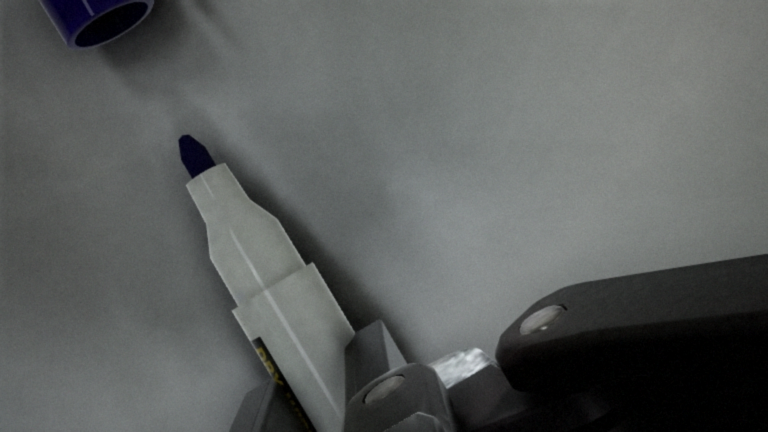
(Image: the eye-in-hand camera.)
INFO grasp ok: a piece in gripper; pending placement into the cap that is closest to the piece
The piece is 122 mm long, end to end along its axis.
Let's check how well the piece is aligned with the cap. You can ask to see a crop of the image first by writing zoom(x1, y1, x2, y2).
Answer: zoom(0, 0, 390, 390)
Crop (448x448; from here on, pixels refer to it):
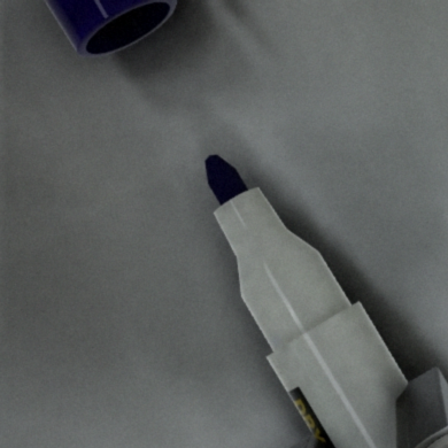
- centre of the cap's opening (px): [128, 28]
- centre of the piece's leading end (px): [209, 155]
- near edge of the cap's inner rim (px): [120, 15]
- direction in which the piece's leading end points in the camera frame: [-0.52, -0.86, 0.01]
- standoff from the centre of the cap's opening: 21 mm
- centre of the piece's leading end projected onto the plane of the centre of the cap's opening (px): [126, 24]
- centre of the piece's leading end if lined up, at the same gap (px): [209, 157]

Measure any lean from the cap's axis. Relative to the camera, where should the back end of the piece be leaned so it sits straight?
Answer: Away from the camera

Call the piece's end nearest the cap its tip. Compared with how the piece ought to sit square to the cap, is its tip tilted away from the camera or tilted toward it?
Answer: Away from the camera

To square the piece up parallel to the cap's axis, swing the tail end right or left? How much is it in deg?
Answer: 1° right

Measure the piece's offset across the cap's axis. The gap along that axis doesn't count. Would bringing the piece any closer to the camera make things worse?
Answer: Yes
